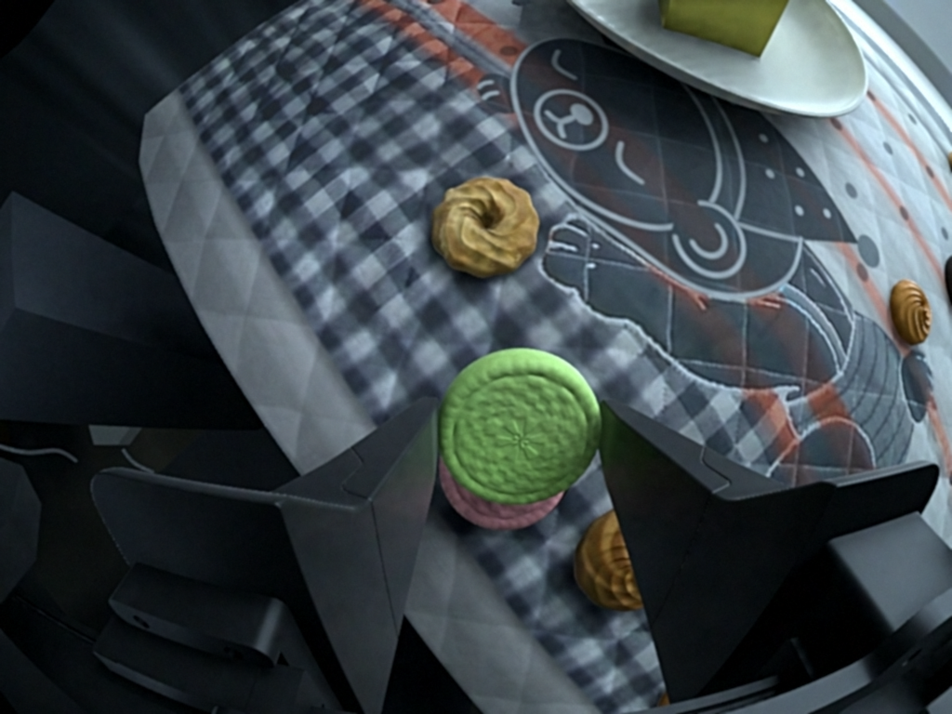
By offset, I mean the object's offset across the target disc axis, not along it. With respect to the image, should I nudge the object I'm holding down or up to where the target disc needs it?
down
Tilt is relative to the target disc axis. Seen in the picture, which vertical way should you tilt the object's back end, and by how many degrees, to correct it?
Up, 26°
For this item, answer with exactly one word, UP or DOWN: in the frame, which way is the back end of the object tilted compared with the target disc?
DOWN
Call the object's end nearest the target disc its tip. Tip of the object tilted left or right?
Left
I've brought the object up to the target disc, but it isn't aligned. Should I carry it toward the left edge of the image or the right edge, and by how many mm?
The left edge, 3.6 mm
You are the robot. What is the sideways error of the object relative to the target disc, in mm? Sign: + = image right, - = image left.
+3.6 mm
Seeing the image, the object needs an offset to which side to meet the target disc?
The left
